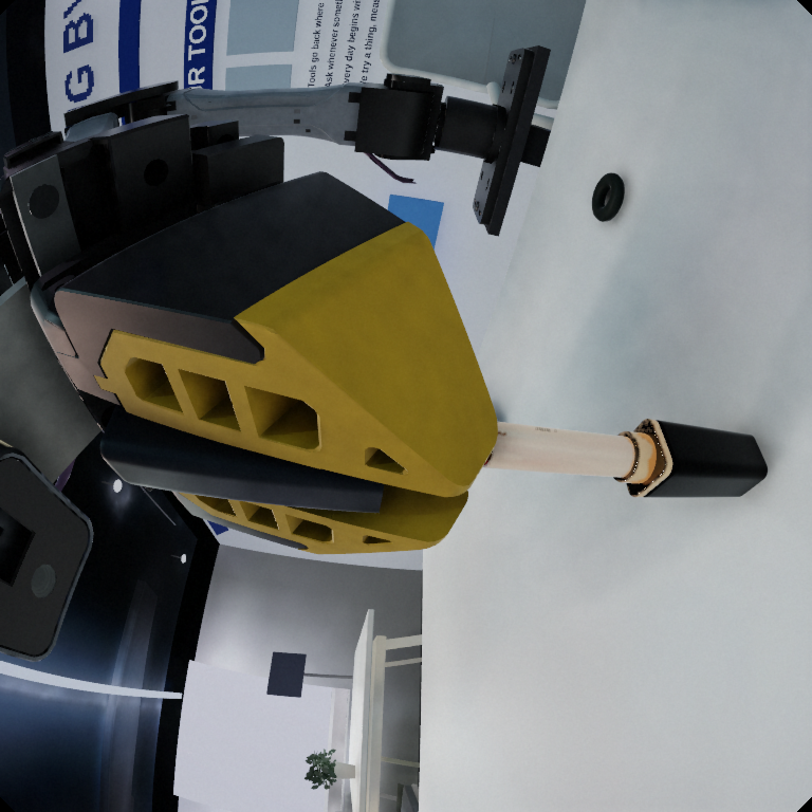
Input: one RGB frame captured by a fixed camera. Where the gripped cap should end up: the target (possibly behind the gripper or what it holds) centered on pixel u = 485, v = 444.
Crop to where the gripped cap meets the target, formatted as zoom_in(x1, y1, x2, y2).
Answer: zoom_in(210, 290, 640, 720)
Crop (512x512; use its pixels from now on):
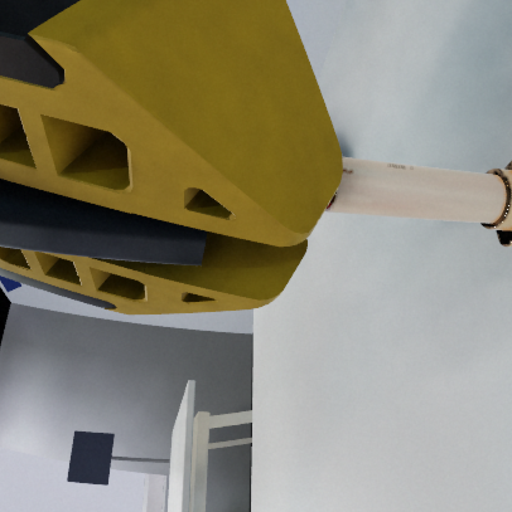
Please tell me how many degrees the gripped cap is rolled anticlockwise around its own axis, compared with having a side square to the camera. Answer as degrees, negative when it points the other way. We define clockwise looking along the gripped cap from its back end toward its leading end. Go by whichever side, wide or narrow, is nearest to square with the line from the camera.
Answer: 28
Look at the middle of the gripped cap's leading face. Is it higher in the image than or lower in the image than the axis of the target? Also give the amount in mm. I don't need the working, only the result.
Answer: lower, 5.8 mm
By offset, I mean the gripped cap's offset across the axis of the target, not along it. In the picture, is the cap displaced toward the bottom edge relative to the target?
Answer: Yes
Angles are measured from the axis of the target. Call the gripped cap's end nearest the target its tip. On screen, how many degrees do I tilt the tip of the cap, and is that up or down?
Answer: 3°, down
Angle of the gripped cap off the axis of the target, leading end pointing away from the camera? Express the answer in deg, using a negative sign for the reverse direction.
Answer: 0
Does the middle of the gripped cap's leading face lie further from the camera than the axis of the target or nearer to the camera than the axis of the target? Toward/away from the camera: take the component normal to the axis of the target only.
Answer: nearer
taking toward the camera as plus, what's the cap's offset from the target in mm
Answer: +2.5 mm
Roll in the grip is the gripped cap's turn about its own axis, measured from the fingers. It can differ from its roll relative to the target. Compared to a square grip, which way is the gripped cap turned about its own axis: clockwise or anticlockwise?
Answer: clockwise
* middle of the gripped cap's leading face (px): [204, 208]
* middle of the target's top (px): [328, 183]
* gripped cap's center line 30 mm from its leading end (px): [11, 191]
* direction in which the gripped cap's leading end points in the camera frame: [0.99, 0.08, 0.11]
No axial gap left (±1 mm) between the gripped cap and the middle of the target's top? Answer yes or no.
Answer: no
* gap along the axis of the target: 19.4 mm
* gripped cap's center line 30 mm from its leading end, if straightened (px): [13, 182]
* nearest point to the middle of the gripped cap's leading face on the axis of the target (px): [208, 170]
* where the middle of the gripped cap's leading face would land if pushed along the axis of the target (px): [329, 220]
